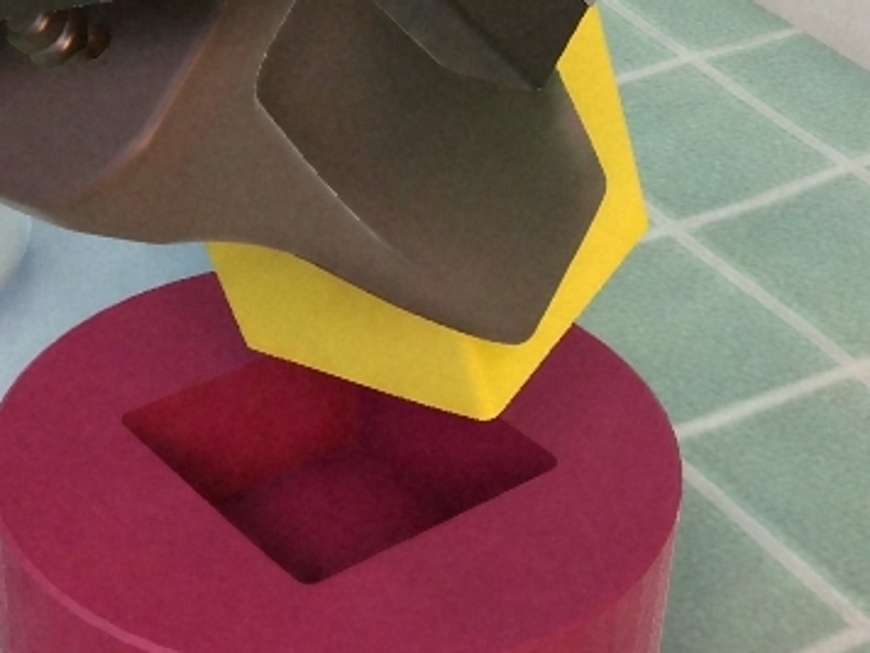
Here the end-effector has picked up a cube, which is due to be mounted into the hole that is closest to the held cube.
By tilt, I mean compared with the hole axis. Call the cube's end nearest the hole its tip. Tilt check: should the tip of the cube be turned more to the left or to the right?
left
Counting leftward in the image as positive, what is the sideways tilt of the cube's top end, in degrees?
16°
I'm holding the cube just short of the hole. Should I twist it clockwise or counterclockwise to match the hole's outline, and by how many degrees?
Clockwise, 16 degrees.
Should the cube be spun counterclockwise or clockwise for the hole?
Clockwise
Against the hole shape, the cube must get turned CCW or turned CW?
CW
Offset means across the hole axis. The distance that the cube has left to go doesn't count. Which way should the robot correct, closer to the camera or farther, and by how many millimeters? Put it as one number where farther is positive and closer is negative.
-6.1 mm
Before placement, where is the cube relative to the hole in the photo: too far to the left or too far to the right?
It's too far to the right.
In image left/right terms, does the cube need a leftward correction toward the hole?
Yes
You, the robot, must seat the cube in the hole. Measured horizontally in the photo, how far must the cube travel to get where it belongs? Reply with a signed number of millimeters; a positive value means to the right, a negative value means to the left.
-11.5 mm
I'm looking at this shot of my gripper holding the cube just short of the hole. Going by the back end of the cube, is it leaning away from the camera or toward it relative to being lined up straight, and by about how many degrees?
Toward the camera, 7°
